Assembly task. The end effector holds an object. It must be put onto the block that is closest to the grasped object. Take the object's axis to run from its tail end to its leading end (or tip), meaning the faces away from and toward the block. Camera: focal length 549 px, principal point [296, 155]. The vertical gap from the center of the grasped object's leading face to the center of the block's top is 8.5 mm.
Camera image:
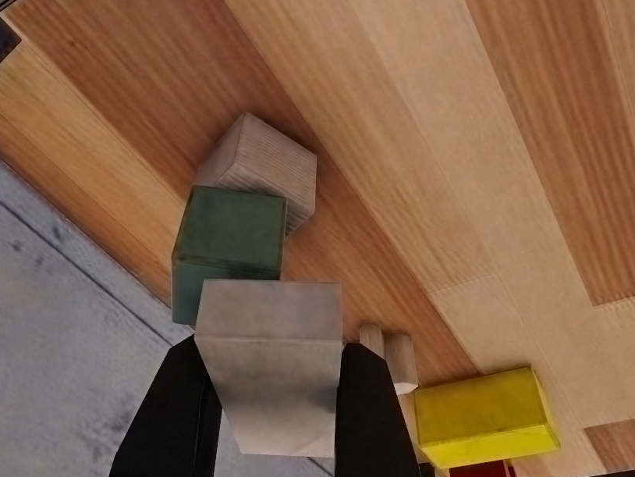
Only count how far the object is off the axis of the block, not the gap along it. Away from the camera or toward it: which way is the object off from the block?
away
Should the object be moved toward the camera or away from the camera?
toward the camera
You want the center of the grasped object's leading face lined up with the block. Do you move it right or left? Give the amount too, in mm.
left, 18.3 mm
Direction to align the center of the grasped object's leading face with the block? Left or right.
left
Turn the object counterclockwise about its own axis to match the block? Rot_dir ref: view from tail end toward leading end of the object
no
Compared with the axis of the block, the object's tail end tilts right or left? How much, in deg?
right, 1°
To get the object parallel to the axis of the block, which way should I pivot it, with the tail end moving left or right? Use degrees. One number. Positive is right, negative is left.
-1
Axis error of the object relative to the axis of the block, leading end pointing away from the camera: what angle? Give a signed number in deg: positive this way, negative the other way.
-10
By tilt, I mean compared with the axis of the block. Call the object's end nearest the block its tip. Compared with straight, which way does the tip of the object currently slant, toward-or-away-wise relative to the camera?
Toward the camera
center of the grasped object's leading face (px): [282, 359]
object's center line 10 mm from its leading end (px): [280, 397]
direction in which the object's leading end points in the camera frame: [0.05, -0.75, 0.66]
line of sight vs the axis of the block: 54°
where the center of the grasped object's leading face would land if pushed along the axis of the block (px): [284, 332]
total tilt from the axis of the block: 10°
